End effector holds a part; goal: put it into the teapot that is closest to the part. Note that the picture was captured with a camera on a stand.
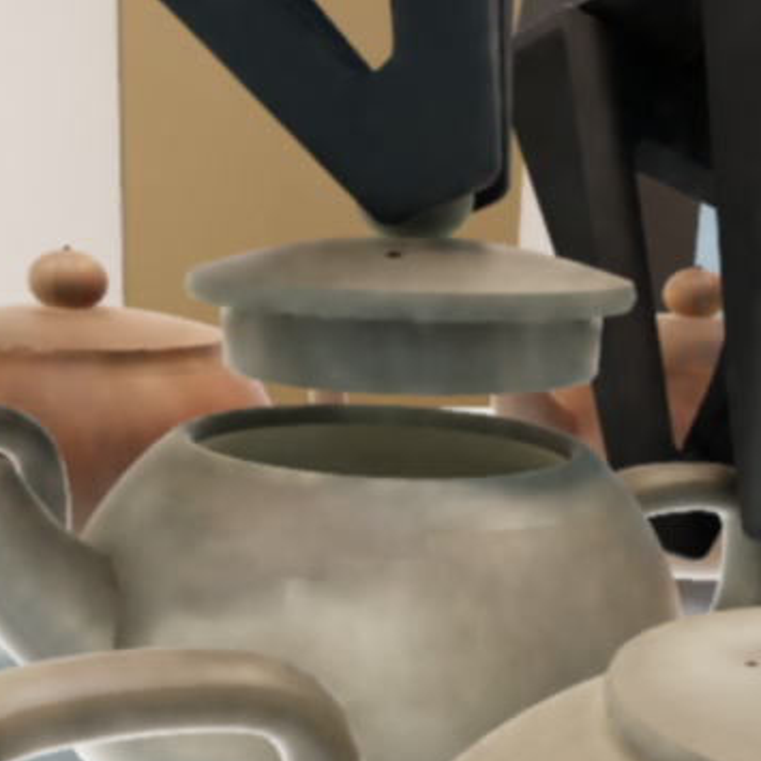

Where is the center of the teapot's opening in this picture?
(384, 440)
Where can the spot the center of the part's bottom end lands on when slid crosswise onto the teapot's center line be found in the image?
(387, 365)
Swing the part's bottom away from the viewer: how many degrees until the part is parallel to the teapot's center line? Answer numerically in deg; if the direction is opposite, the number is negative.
0.6
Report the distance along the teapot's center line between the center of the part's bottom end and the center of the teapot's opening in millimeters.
9 mm
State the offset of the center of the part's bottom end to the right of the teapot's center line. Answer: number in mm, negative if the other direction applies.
3
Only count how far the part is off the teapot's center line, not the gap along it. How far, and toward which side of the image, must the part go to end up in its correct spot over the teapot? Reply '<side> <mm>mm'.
left 3mm
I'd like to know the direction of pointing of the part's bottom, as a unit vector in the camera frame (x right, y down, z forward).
[-0.03, 0.95, 0.30]
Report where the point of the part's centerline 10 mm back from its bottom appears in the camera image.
(413, 282)
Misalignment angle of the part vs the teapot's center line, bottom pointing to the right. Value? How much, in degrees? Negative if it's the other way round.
1.4
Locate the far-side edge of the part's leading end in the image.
(411, 348)
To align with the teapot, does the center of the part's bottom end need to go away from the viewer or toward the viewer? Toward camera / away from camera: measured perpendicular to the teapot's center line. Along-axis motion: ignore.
Away
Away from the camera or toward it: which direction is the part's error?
Toward the camera.
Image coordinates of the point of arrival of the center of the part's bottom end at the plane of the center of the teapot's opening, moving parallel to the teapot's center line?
(409, 445)
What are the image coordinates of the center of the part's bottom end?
(412, 369)
